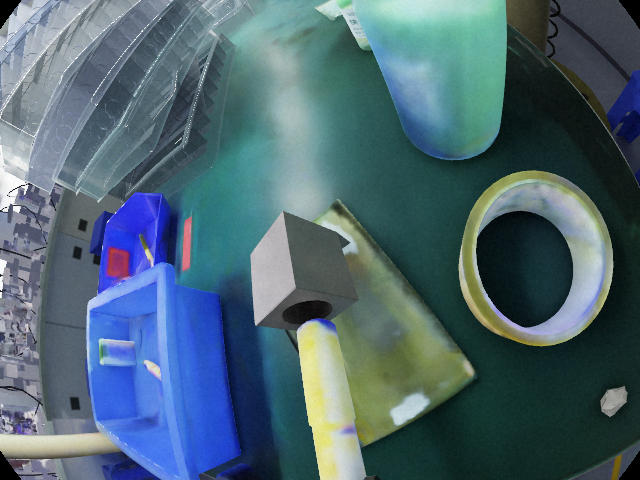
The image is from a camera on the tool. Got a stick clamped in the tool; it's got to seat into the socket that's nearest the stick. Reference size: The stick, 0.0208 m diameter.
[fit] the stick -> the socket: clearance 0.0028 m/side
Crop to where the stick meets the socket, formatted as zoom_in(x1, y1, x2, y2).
zoom_in(150, 240, 390, 480)
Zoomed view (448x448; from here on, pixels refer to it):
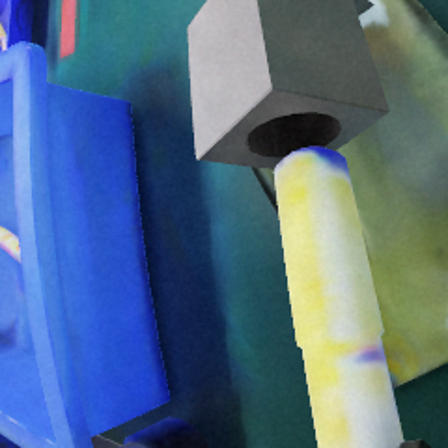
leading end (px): [309, 160]
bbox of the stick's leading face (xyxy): [278, 143, 339, 175]
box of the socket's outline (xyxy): [245, 112, 341, 157]
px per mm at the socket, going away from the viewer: 1.6
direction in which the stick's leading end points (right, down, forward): [-0.15, -0.65, 0.75]
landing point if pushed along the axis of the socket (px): [307, 149]

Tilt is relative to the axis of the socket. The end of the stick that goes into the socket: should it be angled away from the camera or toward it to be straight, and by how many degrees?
Toward the camera, 8°

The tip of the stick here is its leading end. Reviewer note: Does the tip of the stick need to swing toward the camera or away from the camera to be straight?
The tip needs to swing 8° toward the camera.

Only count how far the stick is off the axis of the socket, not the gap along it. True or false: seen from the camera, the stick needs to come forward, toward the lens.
True

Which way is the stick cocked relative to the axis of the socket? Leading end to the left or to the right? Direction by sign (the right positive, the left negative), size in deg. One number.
2

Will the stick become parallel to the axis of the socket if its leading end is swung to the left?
yes

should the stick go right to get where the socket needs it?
no
